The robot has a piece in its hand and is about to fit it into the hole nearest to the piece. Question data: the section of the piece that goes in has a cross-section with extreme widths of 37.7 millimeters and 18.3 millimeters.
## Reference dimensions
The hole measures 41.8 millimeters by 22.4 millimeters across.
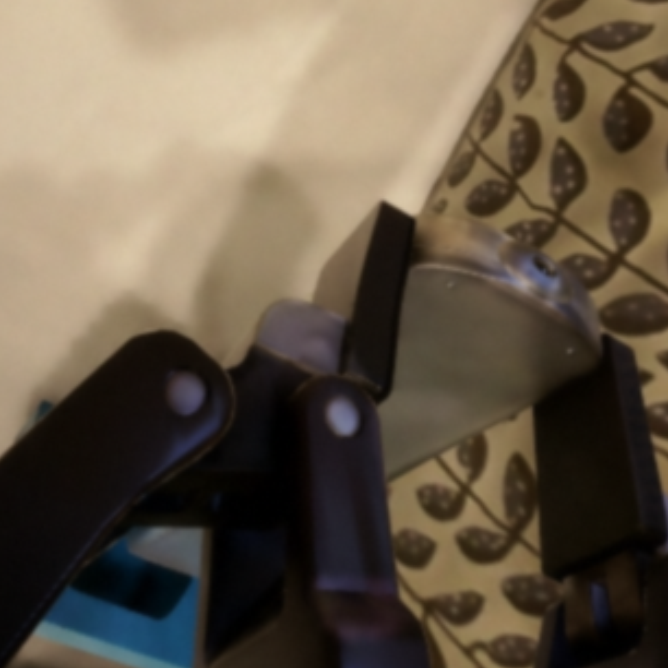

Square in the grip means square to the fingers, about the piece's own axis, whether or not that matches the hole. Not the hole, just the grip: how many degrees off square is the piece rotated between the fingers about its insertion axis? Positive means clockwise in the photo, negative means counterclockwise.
-2.6°

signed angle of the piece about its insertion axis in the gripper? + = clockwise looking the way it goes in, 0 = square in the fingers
-2.6°

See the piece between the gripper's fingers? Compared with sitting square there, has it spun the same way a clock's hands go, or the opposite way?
It has spun the opposite way to a clock's hands, by 2.6°.

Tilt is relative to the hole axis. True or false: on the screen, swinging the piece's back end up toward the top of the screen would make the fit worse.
True

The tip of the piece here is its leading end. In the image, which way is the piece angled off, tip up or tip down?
Tip down

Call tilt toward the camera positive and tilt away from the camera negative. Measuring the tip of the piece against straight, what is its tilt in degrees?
-8.3°

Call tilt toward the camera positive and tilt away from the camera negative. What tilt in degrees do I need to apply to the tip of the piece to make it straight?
+8.3°

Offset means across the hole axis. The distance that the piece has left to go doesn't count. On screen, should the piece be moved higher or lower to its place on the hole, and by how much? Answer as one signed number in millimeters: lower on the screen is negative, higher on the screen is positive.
-2.9 mm

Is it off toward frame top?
Yes

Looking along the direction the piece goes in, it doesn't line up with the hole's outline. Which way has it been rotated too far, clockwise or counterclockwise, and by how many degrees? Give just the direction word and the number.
clockwise 1.6

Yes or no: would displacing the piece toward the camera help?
Yes

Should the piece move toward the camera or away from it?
toward

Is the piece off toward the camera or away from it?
away
